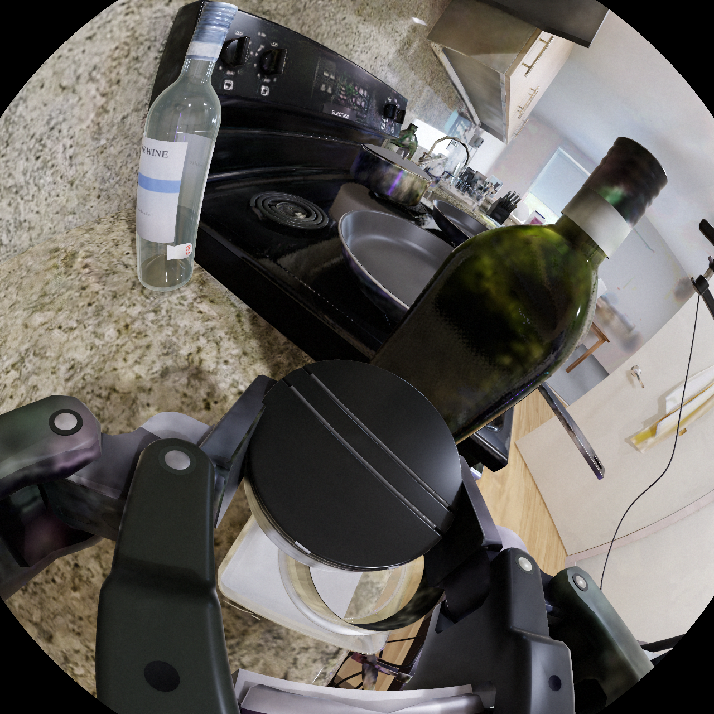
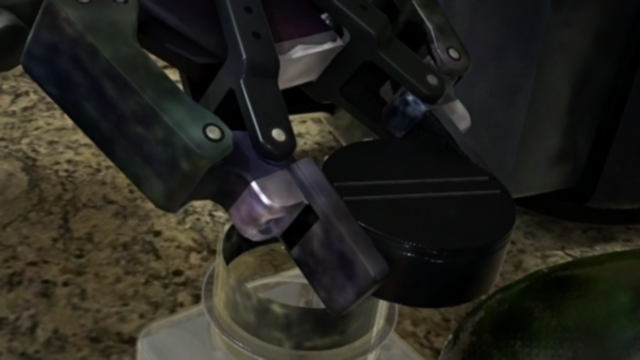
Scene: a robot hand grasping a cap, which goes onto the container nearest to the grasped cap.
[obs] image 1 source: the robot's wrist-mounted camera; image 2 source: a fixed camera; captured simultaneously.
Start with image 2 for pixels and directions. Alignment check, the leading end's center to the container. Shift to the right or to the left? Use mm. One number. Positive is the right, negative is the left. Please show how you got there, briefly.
Leading end at (403, 246), container at (307, 250)
Gap along the axis ≈ 2.8 mm
Pushed straight on, it lands at (401, 253)
Its miss has a component of 93.4 px to the right
Scale that way ≈ 3.5 px/mm
Offset = 93.4 / 3.5 = 26.7 mm
Answer: -26.7
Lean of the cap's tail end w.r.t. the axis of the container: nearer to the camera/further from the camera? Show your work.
Leading end at (403, 246)
20 mm back along its center line: (419, 187)
If it were straight, that would be at (416, 188)
The difference has a component of 1.6 px further from the camera
At about 1.95 px/mm, that's 1.6 / 1.95 = 0.8 mm
Its tail end leans asin(0.8 / 20) = 2° that way, so its leading end points nearer to the camera
Answer: Further
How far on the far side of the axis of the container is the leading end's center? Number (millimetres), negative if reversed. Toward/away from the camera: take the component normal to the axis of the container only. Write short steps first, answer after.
Image 2: leading end at (403, 246), container at (307, 250)
Image 1: leading end at (342, 476), container at (389, 554)
Let g be the gap along the axis, d the offset away from image 2's camera, and s the offset to the right in image 2
s ≈ 26.7 mm
In image 2 it looks 5.3 mm out along the axis: 0.79 g + 0.61 d - 0.04 s = 5.3
In image 1 it looks -10.3 mm out along the axis: 0.51 g - 0.83 d - 0.23 s = -10.3
Solving: g = 2.8 mm, d = 6.8 mm
Answer: +6.8
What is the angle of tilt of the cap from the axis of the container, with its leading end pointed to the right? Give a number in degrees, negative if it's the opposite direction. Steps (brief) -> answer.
Leading end at (403, 246)
20 mm back along its center line: (419, 187)
If it were straight, that would be at (416, 188)
The difference has a component of 3.0 px to the right
At about 3.65 px/mm, that's 3.0 / 3.65 = 0.8 mm
Its tail end leans asin(0.8 / 20) = 2° that way, so its leading end points to the left
Answer: -2
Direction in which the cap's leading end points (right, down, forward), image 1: [-0.37, 0.63, 0.68]
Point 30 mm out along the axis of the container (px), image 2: (320, 162)
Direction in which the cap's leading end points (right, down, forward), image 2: [-0.17, 0.84, 0.51]
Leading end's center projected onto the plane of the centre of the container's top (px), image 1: (338, 479)
